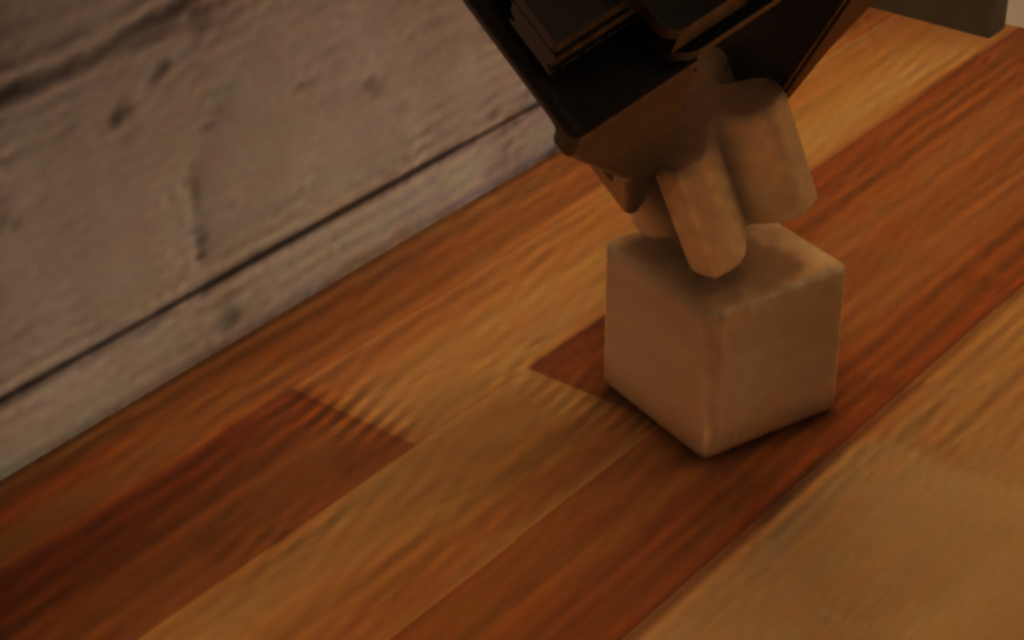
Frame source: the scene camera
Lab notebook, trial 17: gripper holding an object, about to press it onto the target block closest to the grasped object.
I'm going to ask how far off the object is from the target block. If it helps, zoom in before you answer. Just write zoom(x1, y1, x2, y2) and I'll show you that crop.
zoom(520, 0, 930, 410)
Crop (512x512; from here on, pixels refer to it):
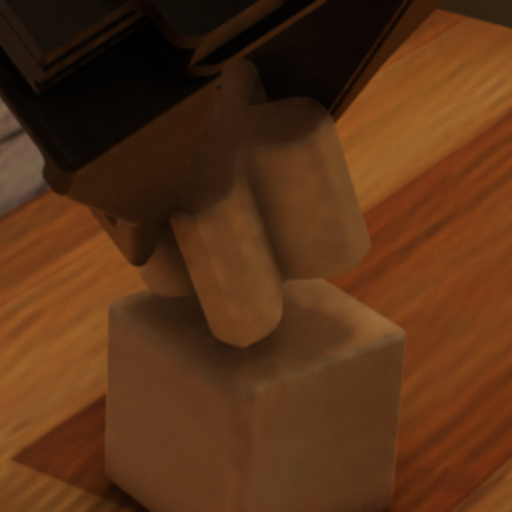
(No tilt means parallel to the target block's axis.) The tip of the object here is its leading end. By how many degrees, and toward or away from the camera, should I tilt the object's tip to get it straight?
14 degrees, toward the camera.
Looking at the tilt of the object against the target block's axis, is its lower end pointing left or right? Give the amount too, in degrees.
Right, 17°
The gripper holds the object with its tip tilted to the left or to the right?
The tip is tilted to the right.
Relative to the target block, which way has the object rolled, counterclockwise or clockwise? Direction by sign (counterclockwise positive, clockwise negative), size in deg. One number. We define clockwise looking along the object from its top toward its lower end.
0
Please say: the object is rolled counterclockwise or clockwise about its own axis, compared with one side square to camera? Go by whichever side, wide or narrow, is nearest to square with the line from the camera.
Counterclockwise
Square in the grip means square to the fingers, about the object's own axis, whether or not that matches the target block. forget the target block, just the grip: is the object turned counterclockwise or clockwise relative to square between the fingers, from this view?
counterclockwise
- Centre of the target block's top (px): (256, 312)
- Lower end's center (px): (256, 265)
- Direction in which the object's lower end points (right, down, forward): [0.32, 0.69, 0.65]
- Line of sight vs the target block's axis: 61°
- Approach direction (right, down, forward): [0.01, 0.86, 0.52]
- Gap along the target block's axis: 7 mm
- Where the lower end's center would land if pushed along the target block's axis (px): (254, 312)
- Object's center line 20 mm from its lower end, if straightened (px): (263, 133)
